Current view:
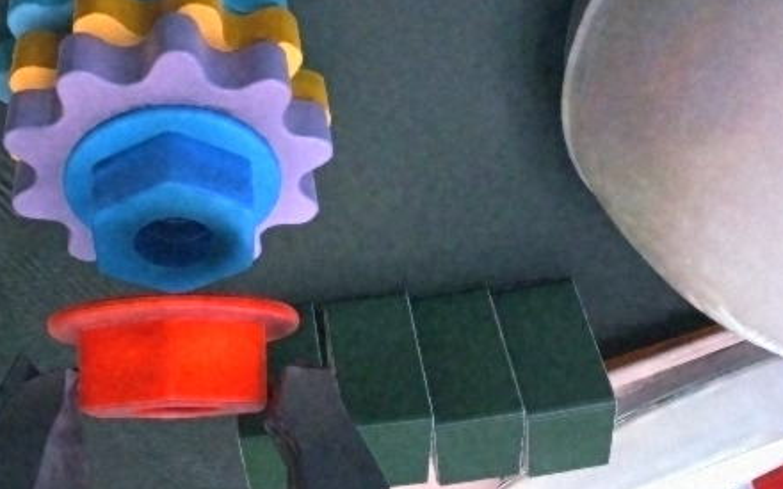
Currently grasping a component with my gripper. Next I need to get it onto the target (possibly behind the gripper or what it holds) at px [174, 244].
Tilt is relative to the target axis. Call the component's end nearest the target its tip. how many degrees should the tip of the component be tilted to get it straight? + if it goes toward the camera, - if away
-24°
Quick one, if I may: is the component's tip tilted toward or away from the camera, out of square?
Toward
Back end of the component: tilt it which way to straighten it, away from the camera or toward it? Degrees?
Toward the camera, 24°
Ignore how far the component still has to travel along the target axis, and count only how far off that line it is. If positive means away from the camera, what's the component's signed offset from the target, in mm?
-2 mm
